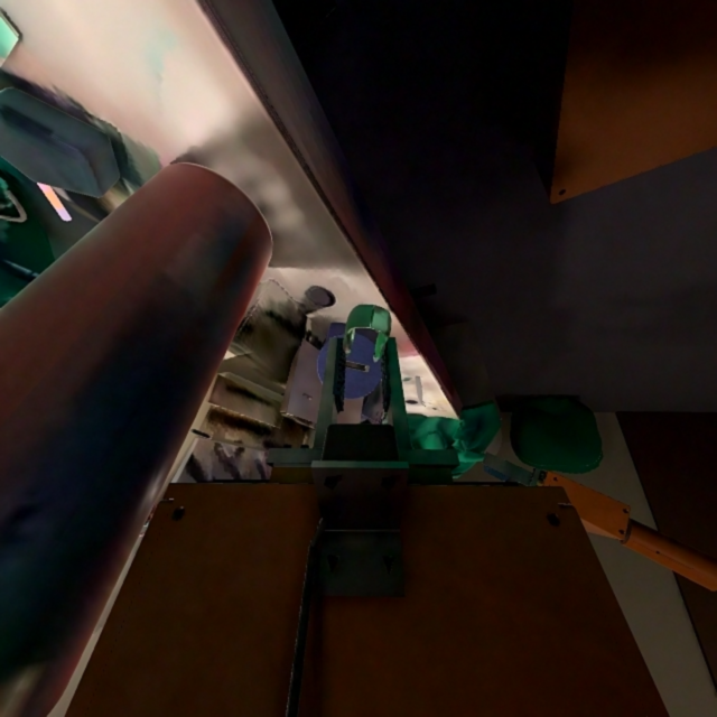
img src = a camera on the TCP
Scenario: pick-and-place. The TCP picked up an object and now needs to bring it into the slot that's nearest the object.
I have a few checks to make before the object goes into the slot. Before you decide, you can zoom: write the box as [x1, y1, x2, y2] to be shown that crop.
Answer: [300, 320, 420, 440]
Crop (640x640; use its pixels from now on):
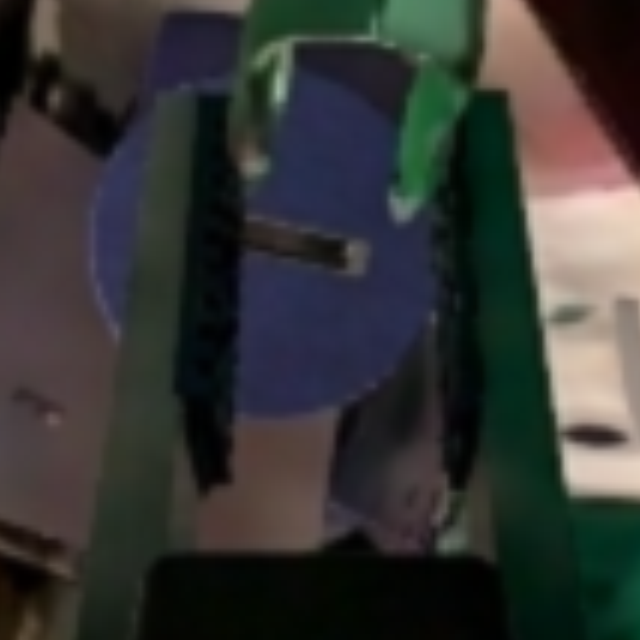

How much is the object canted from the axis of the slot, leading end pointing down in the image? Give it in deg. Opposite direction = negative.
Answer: -0.9

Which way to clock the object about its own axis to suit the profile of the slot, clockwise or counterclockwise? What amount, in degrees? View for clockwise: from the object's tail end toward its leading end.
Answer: Clockwise, 2.6 degrees

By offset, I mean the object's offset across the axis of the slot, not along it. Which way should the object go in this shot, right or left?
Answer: It should go left.

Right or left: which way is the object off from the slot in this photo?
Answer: It's off to the right.

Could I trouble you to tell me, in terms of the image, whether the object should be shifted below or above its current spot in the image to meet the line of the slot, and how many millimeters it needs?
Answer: Below, 1.8 mm

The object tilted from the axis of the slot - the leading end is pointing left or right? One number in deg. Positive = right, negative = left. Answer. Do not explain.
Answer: 5.9

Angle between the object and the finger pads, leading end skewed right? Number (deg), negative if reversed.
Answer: -3.0

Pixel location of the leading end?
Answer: [322, 210]

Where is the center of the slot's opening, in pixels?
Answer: [271, 238]

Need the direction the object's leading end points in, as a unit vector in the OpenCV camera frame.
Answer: [-0.02, 0.14, 0.99]

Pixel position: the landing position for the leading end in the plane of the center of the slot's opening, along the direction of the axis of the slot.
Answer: [305, 229]

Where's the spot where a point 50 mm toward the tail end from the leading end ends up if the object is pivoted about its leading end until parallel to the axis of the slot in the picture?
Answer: [378, 148]
